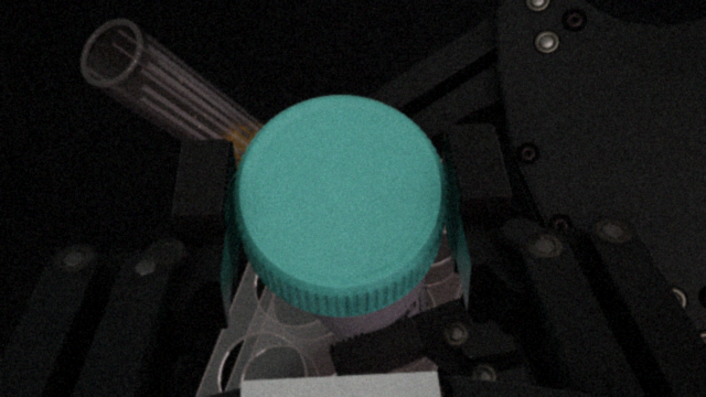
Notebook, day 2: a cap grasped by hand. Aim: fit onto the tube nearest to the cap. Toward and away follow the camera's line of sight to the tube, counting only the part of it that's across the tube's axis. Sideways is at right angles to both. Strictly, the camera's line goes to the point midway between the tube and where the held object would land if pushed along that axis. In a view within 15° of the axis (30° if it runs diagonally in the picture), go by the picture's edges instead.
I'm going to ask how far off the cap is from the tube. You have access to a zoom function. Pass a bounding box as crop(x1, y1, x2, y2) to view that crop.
crop(200, 50, 540, 390)
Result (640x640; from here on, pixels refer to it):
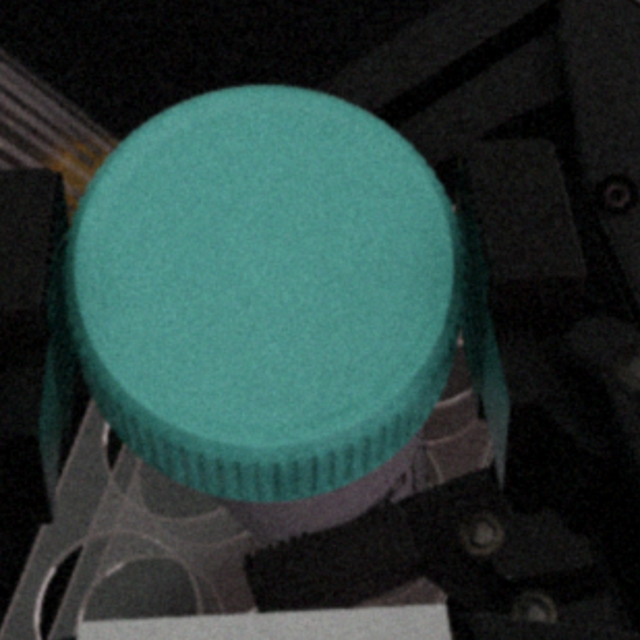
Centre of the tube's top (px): (282, 364)
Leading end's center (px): (266, 312)
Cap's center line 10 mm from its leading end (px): (264, 276)
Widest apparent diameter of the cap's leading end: 383 px
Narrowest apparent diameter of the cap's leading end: 363 px
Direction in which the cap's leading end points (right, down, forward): [0.00, 0.32, 0.95]
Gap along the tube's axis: 18.7 mm
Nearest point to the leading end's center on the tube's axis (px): (263, 313)
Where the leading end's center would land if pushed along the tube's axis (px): (285, 363)
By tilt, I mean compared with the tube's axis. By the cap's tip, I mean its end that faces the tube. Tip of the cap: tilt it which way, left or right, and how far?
5° to the right
